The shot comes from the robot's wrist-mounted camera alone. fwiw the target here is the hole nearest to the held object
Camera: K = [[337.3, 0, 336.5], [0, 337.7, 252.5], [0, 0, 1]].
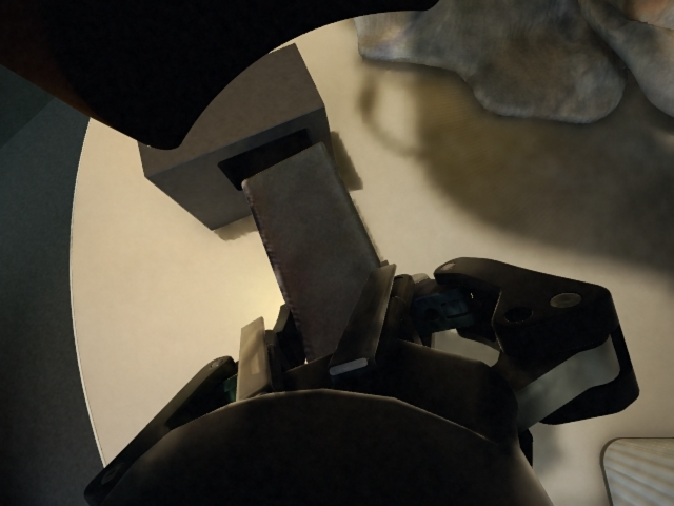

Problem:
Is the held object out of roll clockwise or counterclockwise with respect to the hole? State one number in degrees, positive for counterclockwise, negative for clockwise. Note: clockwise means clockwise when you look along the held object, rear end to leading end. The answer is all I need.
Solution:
9
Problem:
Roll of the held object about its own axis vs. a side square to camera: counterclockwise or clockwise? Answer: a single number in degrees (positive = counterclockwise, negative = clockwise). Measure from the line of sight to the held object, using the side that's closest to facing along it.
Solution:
10
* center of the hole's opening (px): [271, 161]
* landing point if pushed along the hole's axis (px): [283, 156]
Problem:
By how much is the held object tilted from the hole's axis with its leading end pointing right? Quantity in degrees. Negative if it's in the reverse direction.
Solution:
-1
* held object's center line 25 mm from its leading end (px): [304, 208]
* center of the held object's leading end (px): [288, 170]
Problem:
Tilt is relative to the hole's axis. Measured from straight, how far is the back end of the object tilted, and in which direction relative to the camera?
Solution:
5°, away from the camera
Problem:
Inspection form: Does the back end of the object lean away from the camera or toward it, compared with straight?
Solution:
The back end leans 5° away from the camera.
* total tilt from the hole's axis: 5°
